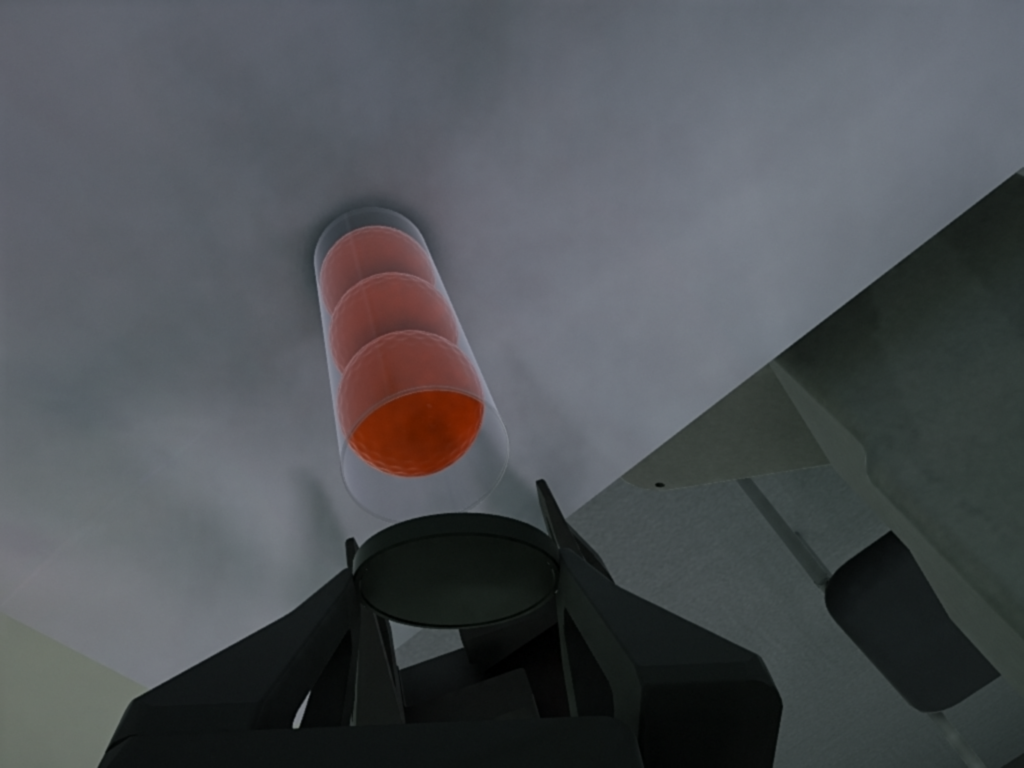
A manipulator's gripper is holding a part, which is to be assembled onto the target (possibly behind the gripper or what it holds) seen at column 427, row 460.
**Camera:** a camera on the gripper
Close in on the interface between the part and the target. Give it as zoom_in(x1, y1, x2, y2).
zoom_in(310, 280, 760, 730)
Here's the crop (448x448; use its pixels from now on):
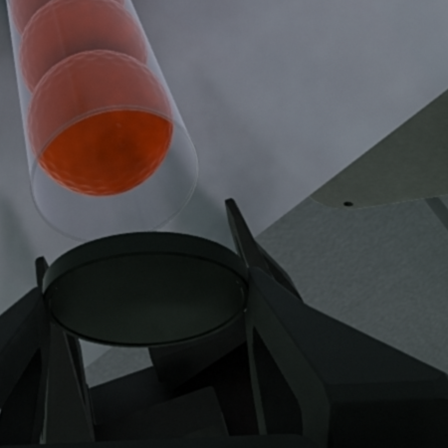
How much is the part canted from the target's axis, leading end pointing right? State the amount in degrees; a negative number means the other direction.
13
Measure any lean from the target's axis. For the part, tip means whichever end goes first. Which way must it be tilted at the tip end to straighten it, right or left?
left
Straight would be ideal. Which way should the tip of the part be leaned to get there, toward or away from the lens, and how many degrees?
Away from the lens, 16°
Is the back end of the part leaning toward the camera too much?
No
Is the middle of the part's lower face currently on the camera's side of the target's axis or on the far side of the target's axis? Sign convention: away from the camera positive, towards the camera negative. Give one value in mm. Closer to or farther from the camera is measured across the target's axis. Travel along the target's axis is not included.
0
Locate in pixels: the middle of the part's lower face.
(146, 284)
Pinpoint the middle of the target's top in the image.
(117, 180)
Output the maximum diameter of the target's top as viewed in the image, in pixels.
173 px
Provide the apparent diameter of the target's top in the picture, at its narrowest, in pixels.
135 px
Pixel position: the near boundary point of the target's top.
(97, 110)
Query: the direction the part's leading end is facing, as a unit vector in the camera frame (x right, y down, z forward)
[-0.06, -0.77, 0.64]
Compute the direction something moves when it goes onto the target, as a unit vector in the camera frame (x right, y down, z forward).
[-0.25, -0.52, 0.82]
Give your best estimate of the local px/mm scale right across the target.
3.7
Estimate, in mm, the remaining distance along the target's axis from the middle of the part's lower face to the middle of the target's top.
40 mm
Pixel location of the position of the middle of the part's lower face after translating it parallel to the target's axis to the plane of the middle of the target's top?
(117, 180)
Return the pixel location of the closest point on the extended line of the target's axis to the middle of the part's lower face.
(146, 284)
